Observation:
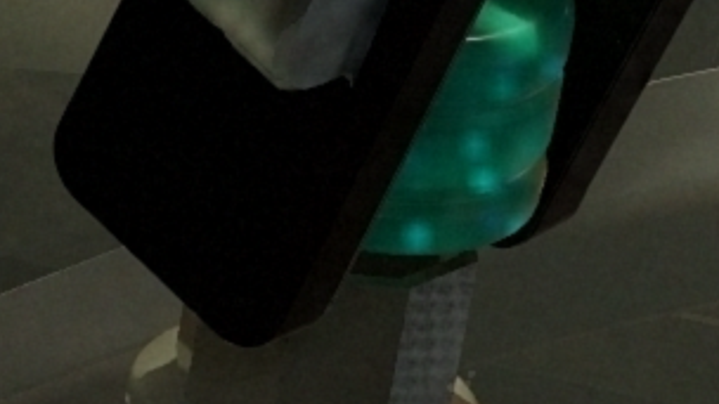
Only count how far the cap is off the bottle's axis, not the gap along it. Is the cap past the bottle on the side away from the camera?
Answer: No
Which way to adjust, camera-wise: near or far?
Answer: Far.
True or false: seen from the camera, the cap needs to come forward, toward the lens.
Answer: False
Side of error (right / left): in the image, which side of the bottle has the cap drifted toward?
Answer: Right
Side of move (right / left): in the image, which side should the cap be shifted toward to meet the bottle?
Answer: Left
